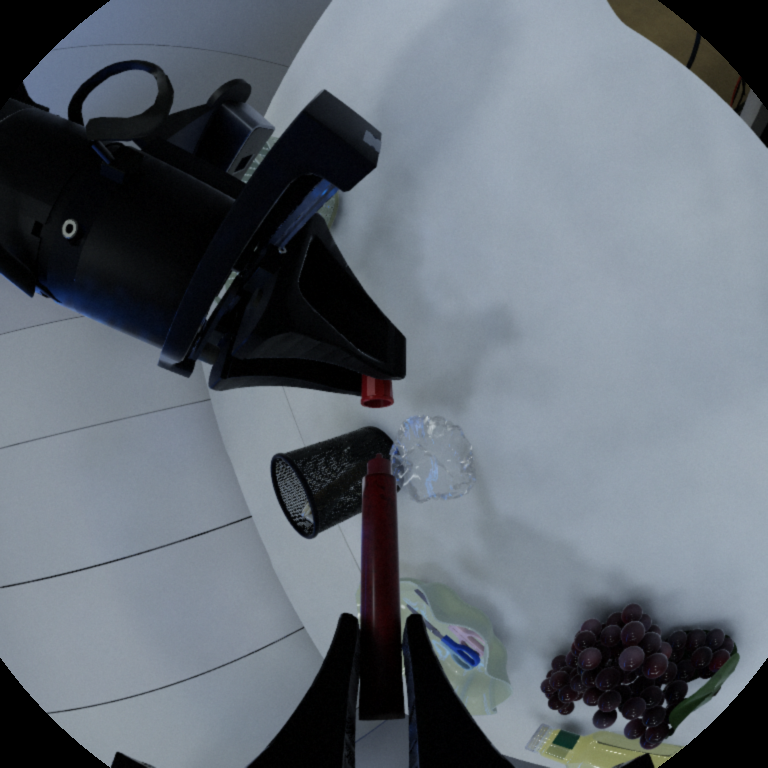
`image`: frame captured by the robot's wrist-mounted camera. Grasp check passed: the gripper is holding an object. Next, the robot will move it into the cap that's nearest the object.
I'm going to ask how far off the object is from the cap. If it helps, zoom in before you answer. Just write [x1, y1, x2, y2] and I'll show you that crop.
[300, 370, 490, 560]
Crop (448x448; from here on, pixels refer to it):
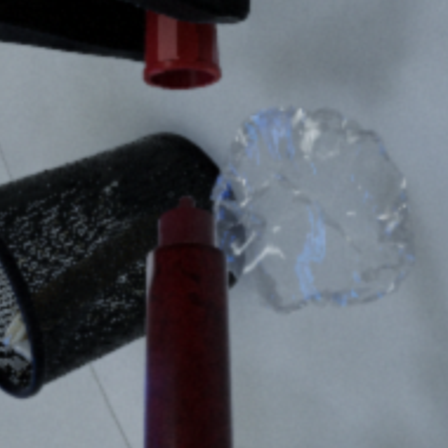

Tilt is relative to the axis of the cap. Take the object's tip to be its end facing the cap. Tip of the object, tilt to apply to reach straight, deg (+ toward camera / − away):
22°

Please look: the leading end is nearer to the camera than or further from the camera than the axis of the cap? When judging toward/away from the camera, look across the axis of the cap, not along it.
Further

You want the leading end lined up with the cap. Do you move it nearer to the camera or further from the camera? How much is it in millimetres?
Nearer, 9.8 mm
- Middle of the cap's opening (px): (182, 78)
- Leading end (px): (187, 196)
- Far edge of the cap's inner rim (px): (182, 87)
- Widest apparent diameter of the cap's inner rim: 64 px
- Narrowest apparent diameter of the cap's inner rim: 19 px
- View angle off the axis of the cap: 73°
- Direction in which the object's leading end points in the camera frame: [-0.01, -0.74, 0.68]

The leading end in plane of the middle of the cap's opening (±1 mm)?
No
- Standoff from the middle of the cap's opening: 20.4 mm
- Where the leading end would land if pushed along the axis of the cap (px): (183, 93)
